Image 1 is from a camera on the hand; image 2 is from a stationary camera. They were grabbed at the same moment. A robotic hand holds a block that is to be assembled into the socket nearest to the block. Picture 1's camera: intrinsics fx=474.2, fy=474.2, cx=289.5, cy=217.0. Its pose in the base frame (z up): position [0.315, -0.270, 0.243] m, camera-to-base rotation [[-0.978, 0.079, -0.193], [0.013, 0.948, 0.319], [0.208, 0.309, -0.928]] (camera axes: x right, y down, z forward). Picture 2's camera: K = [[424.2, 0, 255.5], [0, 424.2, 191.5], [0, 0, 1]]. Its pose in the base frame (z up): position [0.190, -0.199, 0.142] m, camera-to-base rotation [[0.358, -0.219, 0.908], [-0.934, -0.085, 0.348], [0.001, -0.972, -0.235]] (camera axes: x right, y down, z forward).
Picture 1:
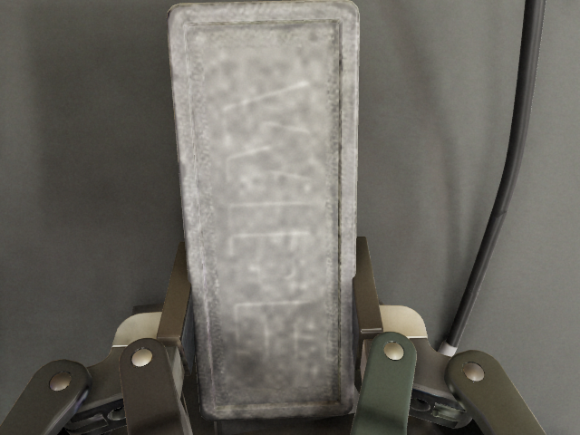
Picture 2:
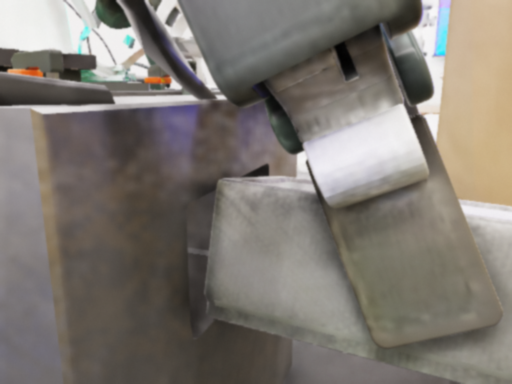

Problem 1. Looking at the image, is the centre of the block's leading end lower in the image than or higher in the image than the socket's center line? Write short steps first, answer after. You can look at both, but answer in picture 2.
Leading end at (245, 231), socket at (236, 238)
Gap along the axis ≈ 1.4 mm
Pushed straight in, it lands at (240, 231)
Its miss has a component of 7.6 px toward the top of the picture
Scale that way ≈ 3.71 px/mm
Offset = 7.6 / 3.71 = 2.0 mm
So: Higher

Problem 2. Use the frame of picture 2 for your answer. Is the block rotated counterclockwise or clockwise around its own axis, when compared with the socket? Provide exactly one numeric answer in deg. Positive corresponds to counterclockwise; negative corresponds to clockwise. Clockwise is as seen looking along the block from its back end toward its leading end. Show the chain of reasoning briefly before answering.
Across its leading end, its midline runs from (238, 287) to (252, 175)
Matched to the socket, that would run from (242, 284) to (248, 176)
So it's rolled about 11° clockwise
So: -11

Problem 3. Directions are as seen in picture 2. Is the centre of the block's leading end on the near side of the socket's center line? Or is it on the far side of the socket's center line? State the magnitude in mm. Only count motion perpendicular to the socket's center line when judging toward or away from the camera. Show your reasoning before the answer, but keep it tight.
Picture 2: leading end at (245, 231), socket at (236, 238)
Picture 1: leading end at (277, 391), socket at (284, 391)
Let g be the gap along the axis, d the offset away from picture 2's camera, and s the offset downward in picture 2
s ≈ -2.0 mm
In picture 2 it looks 2.1 mm out along the axis: 0.93 g + 0.38 d = 2.1
In picture 1 it looks -2.3 mm across the axis (right is positive): -0.98 d + 0.18 s = -2.3
Solving: g = 1.4 mm, d = 2.0 mm
So: 2.0 mm to the far side

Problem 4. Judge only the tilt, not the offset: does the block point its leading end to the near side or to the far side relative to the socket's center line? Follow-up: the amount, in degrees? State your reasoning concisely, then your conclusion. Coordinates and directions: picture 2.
If it were straight, the block would be seen about 69° from end-on
It's seen about 70° from end-on
Its back end leans 70 - 69 = 1° to the far side, so its leading end points to the near side
So: 1 degree to the near side

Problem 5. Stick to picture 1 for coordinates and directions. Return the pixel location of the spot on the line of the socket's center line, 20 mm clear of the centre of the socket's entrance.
(283, 343)

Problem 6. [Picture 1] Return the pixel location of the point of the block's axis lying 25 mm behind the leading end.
(275, 328)

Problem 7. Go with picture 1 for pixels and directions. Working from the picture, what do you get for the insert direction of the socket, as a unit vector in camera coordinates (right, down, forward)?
[0.01, 0.95, 0.32]

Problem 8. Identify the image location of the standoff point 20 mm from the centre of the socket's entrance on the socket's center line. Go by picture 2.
(309, 248)

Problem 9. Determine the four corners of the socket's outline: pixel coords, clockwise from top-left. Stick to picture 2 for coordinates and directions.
(185, 201), (268, 162), (268, 261), (191, 345)

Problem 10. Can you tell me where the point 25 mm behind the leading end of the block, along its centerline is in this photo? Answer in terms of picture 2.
(336, 249)

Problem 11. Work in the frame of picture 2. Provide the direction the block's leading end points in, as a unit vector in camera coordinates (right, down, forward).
[-0.93, -0.14, 0.33]

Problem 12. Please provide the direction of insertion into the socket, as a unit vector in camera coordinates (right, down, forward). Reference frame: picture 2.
[-0.93, -0.09, 0.35]

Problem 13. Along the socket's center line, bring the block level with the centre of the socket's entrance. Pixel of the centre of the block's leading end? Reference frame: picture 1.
(277, 394)
